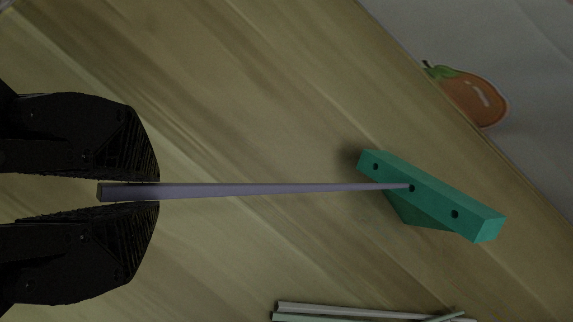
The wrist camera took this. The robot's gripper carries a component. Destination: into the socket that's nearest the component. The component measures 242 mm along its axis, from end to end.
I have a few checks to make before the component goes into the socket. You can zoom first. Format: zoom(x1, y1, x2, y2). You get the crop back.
zoom(360, 130, 460, 230)
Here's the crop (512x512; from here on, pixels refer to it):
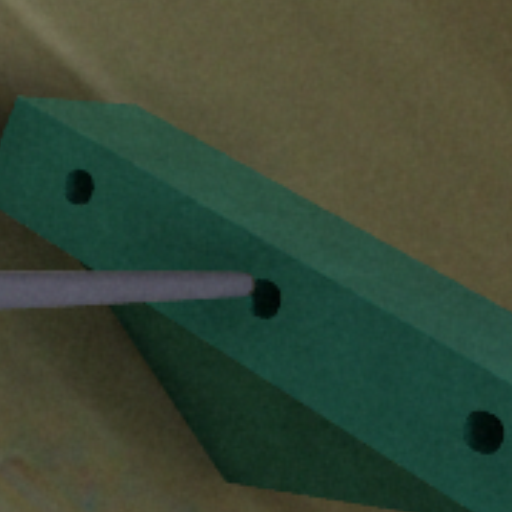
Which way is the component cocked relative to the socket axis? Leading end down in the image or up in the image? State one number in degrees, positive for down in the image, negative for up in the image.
0
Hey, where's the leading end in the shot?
(245, 284)
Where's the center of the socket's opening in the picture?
(263, 299)
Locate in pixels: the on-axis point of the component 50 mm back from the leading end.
(52, 288)
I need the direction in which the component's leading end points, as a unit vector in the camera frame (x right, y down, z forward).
[0.76, 0.03, 0.64]
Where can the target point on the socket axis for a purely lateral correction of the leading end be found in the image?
(236, 299)
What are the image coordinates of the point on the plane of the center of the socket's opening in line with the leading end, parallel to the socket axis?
(272, 283)
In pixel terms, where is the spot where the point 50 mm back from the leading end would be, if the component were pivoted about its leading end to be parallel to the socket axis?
(50, 287)
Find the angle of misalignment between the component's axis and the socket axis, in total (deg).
0°
